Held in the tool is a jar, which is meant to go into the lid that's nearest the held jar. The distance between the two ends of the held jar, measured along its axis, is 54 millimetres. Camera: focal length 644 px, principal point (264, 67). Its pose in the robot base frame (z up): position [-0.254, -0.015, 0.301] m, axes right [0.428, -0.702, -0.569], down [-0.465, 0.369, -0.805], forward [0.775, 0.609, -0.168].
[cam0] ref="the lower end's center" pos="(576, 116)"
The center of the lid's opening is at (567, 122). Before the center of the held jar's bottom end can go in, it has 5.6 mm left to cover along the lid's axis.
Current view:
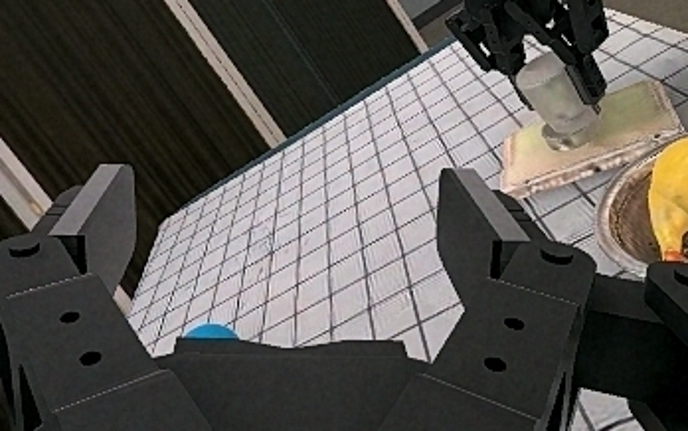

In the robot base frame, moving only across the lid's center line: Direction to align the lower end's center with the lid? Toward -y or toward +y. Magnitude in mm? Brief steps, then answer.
Move to the right ≈ -8.4 mm, along [0.31, -0.95, 0.00]
Move further from the camera ≈ 7.7 mm, along [0.95, 0.31, 0.00]
y: -8.4 × -0.95 + 7.7 × 0.31 = 10.4 mm
Final answer: 10.4 mm +y
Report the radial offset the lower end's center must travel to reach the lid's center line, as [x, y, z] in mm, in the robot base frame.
[4.7, 10.3, 0.0]
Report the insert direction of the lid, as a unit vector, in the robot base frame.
[0.00, 0.00, -1.00]
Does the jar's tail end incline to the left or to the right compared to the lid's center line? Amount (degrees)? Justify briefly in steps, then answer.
Lower end at (576, 116)
50 mm back along its center line: (543, 70)
If it were straight, that would be at (546, 67)
The difference has a component of 3.7 px to the left
At about 1.31 px/mm, that's 3.7 / 1.31 = 2.8 mm
Its tail end leans asin(2.8 / 50) = 3° that way, so its lower end points to the right
Final answer: 3° left
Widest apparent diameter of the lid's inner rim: 53 px
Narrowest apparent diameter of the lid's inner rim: 23 px
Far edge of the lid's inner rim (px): (561, 112)
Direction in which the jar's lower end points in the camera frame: [0.62, 0.76, 0.20]
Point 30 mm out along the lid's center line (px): (550, 94)
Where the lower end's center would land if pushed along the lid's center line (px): (579, 121)
